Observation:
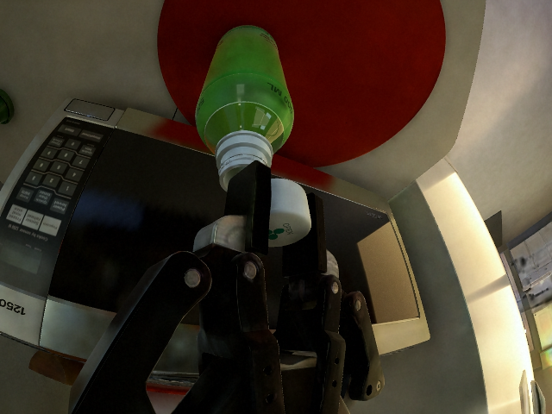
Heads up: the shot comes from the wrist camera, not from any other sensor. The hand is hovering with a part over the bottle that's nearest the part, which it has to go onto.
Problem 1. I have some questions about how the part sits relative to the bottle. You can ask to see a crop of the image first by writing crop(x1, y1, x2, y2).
crop(210, 100, 380, 270)
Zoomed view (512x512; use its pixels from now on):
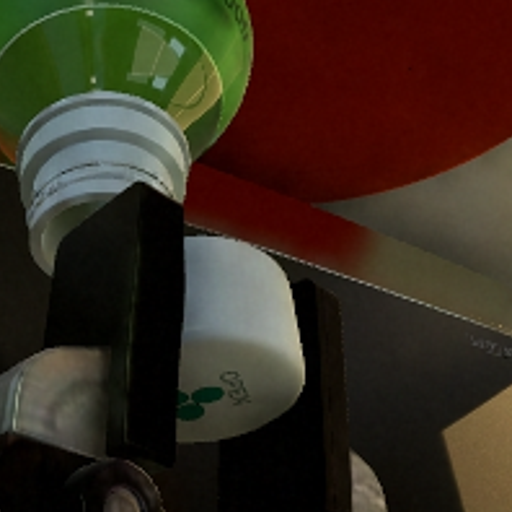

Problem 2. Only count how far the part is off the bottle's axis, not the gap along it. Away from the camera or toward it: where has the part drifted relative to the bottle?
Toward it

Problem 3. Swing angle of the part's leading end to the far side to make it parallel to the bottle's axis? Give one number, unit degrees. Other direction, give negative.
0
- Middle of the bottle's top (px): (102, 245)
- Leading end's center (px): (192, 299)
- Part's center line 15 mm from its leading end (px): (200, 382)
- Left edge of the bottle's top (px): (28, 249)
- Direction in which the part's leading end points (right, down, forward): [-0.09, -0.80, 0.59]
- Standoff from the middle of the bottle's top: 14.9 mm
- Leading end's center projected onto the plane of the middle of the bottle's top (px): (185, 228)
